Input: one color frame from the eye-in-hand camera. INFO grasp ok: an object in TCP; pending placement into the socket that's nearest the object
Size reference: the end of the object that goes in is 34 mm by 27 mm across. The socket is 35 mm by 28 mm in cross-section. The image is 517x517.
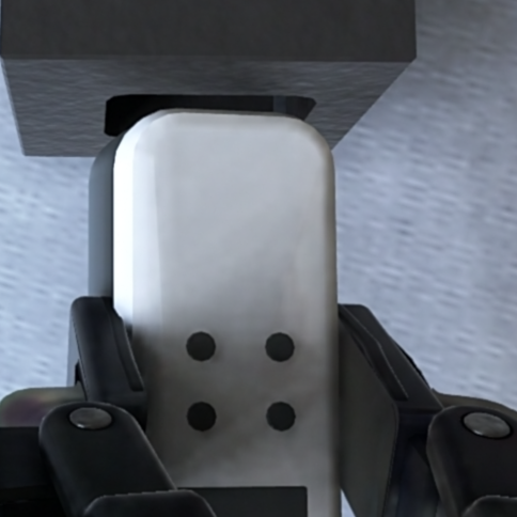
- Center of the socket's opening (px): x=204, y=118
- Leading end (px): x=205, y=122
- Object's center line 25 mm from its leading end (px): x=207, y=277
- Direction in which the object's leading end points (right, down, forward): [0.01, -1.00, 0.09]
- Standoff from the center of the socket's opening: 0.54 cm
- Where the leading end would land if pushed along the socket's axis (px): x=205, y=90
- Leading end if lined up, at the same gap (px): x=204, y=148
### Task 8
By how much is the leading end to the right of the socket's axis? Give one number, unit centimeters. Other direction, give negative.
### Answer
0.03
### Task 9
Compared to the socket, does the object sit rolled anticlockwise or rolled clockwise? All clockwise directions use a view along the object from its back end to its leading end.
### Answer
Clockwise
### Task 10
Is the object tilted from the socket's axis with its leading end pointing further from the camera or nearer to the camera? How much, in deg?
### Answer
5° nearer
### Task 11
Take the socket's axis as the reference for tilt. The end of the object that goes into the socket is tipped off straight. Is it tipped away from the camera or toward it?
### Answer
toward
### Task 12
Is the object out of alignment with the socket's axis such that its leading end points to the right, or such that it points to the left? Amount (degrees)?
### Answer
1° left
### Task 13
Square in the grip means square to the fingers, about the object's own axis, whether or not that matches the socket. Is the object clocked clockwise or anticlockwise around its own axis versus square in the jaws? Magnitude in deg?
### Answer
9° clockwise
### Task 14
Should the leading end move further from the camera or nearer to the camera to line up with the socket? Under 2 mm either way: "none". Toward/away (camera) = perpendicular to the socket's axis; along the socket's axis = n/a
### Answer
Further
